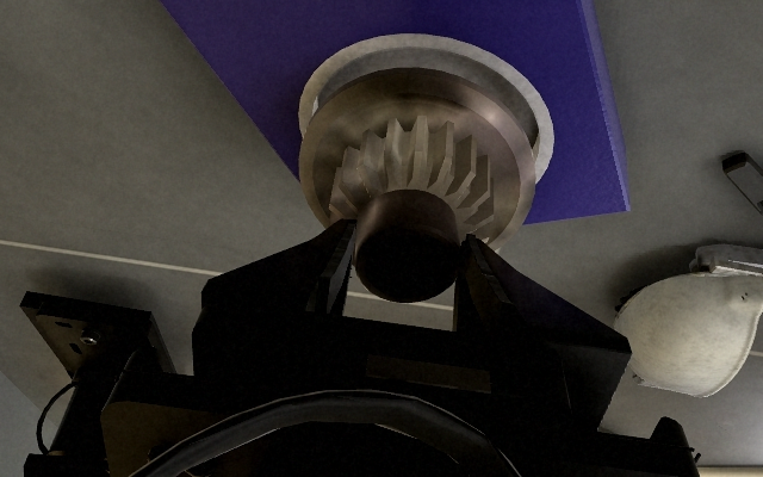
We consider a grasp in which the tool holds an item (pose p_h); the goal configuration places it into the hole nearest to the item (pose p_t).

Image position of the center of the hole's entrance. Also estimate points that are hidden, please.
(424, 140)
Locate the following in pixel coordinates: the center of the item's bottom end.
(416, 172)
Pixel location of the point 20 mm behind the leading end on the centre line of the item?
(412, 210)
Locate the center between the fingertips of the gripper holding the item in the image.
(407, 243)
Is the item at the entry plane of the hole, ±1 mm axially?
no
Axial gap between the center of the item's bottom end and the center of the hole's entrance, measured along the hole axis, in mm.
16 mm
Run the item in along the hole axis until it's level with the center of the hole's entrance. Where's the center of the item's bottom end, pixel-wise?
(421, 138)
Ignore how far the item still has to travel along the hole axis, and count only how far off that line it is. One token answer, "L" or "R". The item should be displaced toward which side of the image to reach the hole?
R
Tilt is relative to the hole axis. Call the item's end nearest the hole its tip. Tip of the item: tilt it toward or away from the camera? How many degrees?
Toward, 13°
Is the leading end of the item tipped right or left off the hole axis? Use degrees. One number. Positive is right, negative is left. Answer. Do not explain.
-1
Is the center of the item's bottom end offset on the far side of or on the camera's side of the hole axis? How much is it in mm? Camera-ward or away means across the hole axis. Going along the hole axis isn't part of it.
1 mm to the camera's side
